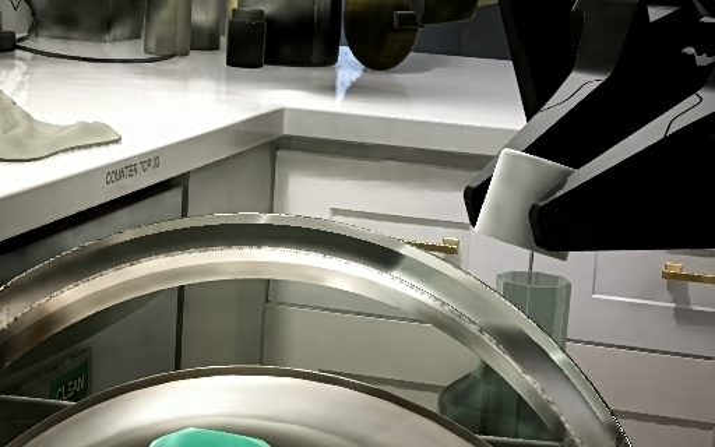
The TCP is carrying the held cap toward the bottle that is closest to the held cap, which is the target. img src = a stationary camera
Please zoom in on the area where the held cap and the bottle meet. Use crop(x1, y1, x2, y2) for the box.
crop(440, 120, 620, 300)
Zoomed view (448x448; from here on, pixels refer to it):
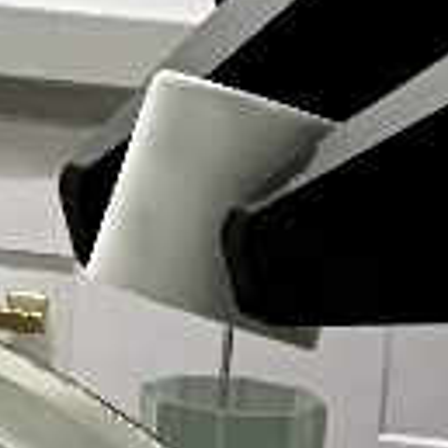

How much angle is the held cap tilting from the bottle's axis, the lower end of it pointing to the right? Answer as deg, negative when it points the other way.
-13.3

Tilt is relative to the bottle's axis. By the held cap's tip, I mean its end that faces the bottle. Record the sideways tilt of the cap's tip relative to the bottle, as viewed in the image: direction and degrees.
Left, 13.3°

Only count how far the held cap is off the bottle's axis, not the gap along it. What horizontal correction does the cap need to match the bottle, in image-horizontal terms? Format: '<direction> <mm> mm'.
right 4 mm

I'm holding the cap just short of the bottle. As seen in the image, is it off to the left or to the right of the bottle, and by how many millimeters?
To the left, 4 mm

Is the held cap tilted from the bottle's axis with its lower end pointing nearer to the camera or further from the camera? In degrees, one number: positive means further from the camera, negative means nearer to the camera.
-10.3

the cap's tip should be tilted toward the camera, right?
no

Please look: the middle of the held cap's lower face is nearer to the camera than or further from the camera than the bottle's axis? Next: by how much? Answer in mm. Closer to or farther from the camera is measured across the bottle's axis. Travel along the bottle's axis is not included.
Nearer, 2 mm

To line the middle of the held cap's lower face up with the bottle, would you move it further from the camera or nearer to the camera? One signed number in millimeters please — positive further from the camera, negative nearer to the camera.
2

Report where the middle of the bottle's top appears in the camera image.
(233, 394)

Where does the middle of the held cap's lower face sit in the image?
(198, 314)

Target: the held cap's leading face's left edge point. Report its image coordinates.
(84, 276)

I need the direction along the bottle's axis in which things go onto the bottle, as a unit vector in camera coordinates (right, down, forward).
[-0.06, 0.98, 0.19]

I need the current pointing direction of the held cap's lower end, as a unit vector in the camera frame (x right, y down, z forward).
[-0.31, 0.95, 0.03]

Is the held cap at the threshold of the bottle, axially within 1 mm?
No

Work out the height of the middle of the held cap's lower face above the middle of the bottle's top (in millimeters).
8 mm

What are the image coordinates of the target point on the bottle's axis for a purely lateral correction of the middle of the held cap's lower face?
(240, 313)

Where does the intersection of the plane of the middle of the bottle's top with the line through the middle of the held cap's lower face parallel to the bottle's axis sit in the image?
(191, 396)

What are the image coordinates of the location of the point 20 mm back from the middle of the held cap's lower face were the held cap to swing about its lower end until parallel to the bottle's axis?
(216, 107)
